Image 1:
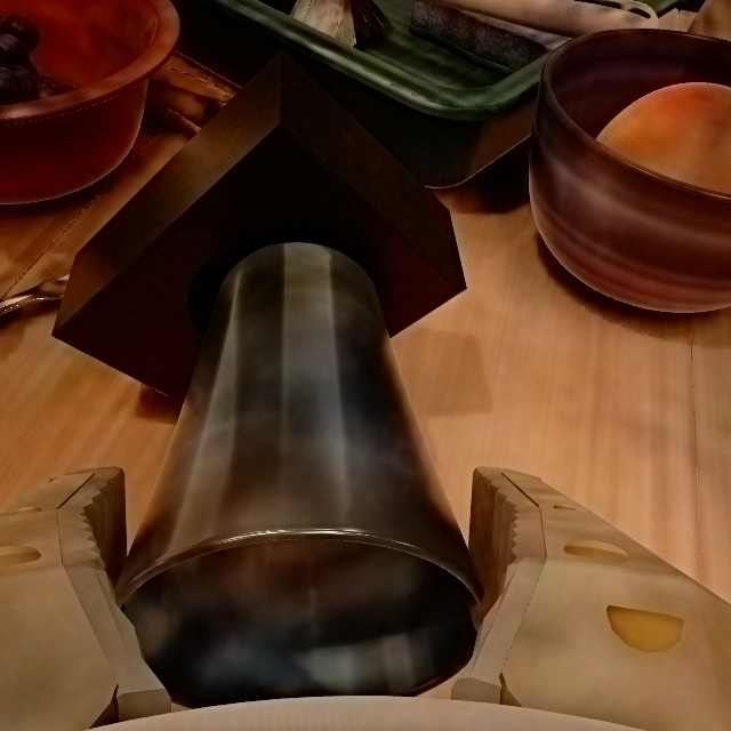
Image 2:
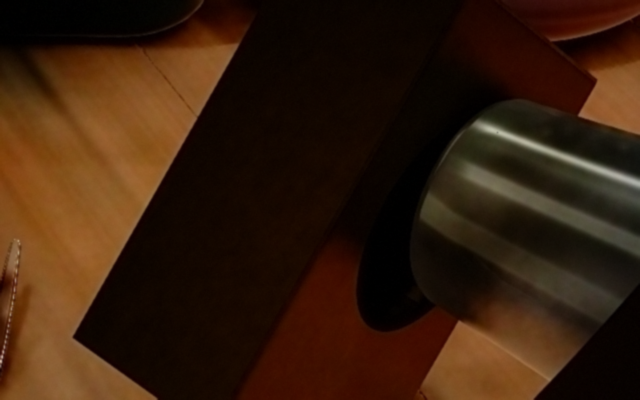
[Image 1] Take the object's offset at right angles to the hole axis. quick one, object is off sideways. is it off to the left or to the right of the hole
to the right
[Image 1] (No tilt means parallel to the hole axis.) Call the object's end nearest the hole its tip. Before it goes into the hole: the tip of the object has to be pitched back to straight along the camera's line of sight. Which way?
Toward the lens
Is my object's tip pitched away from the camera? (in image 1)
Yes.
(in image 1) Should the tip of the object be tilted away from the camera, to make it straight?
No
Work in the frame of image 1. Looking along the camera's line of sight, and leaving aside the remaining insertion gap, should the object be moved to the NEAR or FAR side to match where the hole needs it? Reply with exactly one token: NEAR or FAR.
FAR
